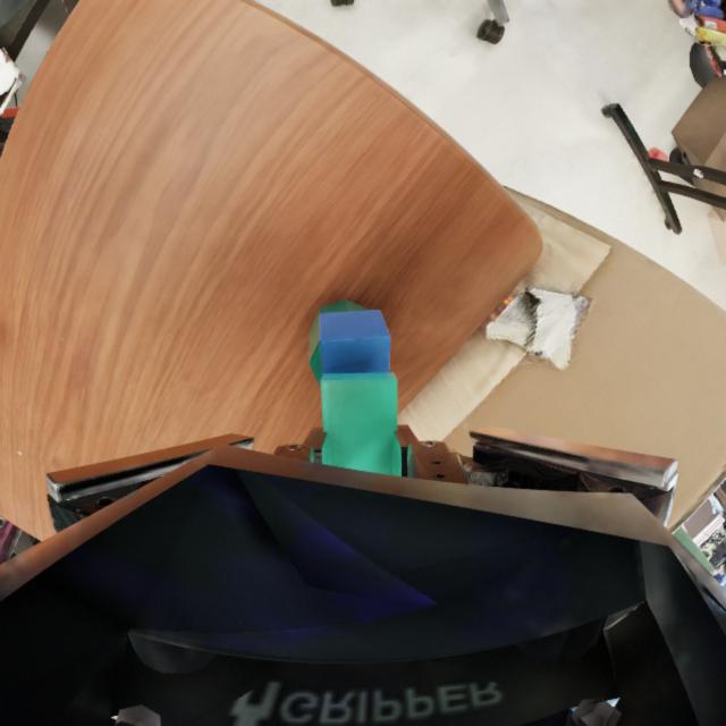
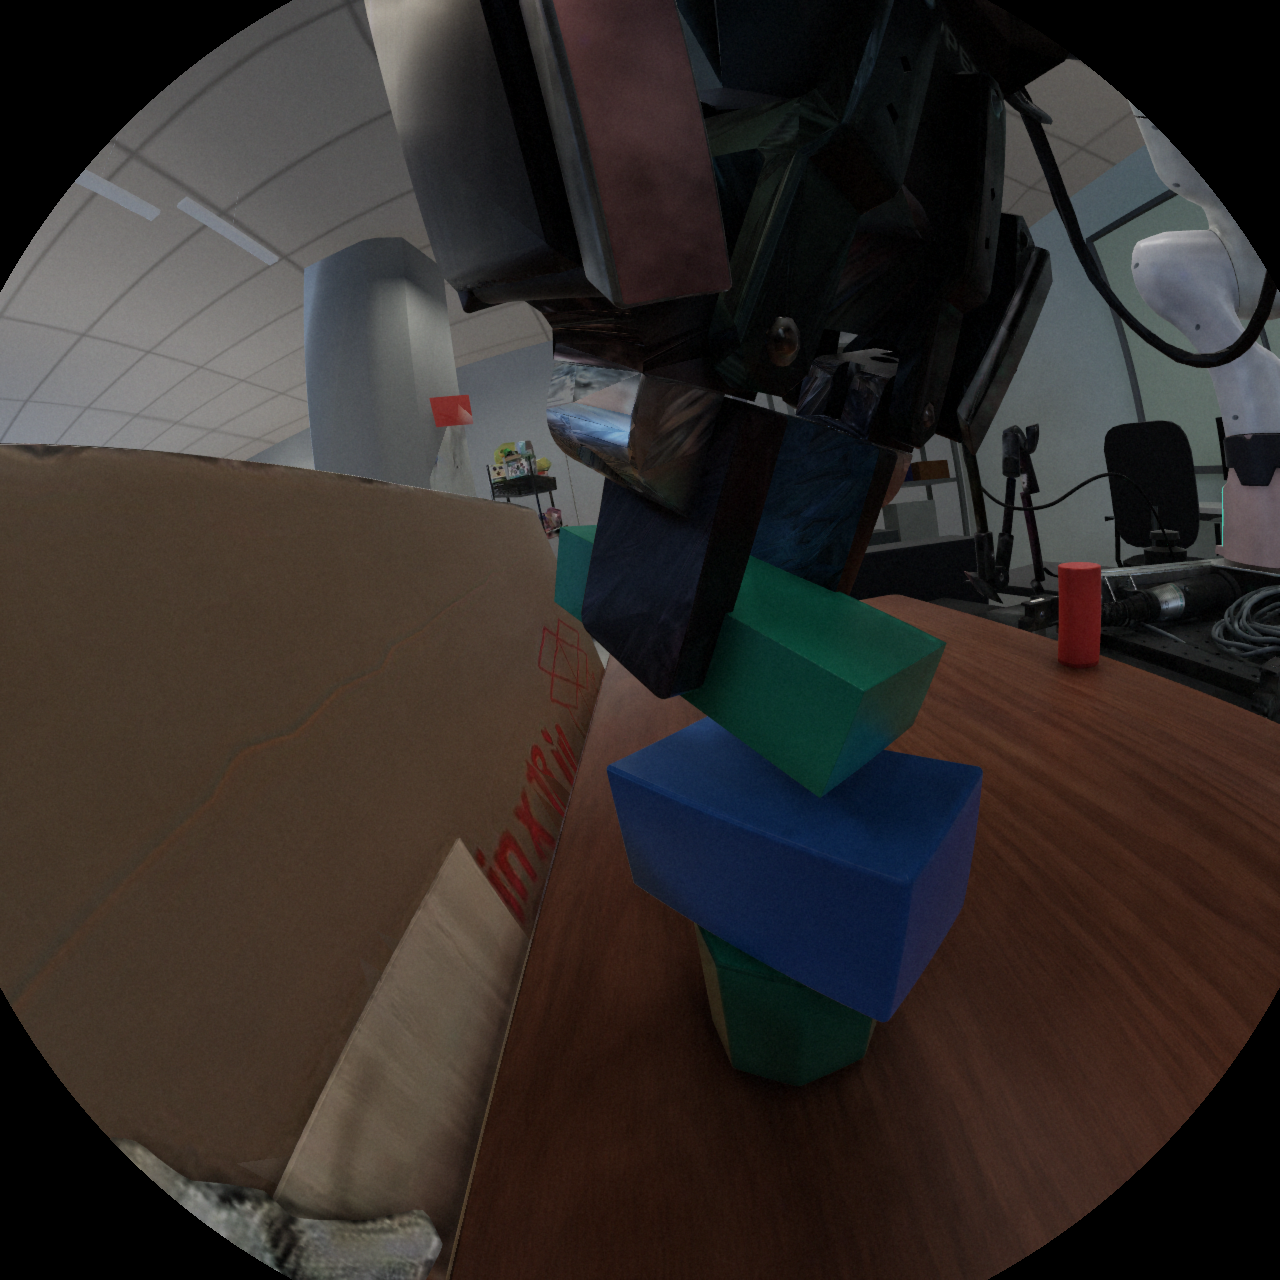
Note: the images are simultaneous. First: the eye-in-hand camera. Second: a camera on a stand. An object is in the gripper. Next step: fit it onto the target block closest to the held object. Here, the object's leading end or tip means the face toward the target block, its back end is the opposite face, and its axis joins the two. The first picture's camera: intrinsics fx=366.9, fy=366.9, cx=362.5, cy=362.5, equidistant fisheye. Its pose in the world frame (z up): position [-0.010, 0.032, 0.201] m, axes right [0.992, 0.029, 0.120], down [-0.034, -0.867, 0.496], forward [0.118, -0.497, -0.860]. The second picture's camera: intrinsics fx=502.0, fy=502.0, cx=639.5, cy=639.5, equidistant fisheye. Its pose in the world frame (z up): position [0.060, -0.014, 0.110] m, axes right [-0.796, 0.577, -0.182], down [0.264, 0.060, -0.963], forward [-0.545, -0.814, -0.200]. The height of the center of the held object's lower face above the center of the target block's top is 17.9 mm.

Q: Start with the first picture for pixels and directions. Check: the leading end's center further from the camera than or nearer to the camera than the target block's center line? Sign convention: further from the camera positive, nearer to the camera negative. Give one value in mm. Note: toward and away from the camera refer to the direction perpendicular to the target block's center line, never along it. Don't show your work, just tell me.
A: 10.5
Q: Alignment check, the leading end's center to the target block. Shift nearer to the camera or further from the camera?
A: nearer
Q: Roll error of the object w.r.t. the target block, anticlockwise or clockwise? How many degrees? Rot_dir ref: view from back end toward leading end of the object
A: 0°
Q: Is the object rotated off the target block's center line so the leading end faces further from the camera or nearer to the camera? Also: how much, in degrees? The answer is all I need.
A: further, 23°
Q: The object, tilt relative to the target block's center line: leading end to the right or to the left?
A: right
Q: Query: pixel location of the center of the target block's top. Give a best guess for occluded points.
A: [356, 398]
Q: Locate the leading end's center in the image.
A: [360, 443]
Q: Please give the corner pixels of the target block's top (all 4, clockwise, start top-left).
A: [318, 340], [391, 335], [387, 445], [327, 450]
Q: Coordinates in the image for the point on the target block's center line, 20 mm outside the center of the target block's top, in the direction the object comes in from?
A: [362, 427]
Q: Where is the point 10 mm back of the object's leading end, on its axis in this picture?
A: [360, 452]
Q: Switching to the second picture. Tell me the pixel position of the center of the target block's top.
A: [779, 771]
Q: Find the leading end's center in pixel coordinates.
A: [719, 658]
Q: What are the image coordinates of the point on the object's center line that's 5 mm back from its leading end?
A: [726, 631]
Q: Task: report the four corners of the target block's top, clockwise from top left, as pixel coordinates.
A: [601, 764], [711, 710], [987, 764], [910, 885]
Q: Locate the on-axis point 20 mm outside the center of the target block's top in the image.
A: [766, 651]
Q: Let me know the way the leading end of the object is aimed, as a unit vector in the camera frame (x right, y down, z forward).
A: [-0.14, 0.89, 0.43]
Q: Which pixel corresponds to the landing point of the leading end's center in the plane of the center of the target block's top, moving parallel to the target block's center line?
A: [733, 756]
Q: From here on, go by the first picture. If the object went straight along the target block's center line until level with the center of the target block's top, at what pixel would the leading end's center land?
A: [355, 417]
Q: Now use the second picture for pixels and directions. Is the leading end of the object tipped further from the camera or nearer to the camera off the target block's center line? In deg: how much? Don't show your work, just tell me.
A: further, 11°
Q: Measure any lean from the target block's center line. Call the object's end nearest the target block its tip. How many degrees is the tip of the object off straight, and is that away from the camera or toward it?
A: 11°, away from the camera
